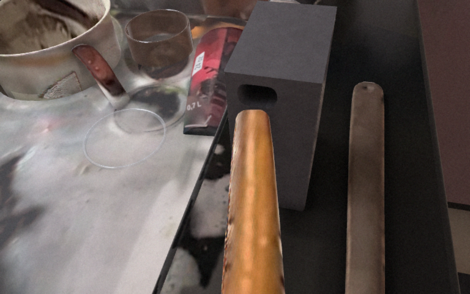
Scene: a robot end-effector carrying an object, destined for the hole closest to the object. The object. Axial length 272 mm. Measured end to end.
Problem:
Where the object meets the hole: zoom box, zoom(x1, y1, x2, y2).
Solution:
zoom(140, 10, 350, 220)
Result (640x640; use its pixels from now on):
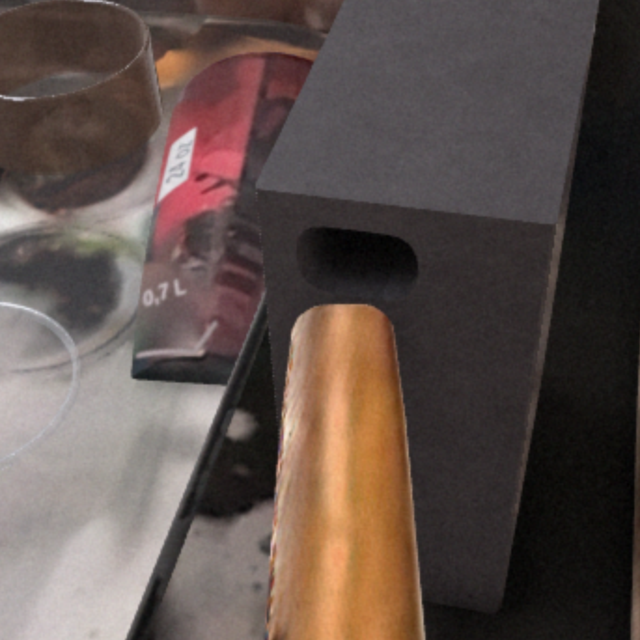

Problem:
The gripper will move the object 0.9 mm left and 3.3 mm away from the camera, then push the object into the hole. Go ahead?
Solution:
Not yet. Tilt the object's back end 14° left, pivoting on its leading end. Then make that move, and guide it straight in.
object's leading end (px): (342, 328)
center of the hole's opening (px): (356, 264)
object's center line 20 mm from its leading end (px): (343, 476)
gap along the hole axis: 14.1 mm
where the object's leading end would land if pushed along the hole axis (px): (371, 246)
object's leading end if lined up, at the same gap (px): (327, 345)
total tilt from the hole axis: 14°
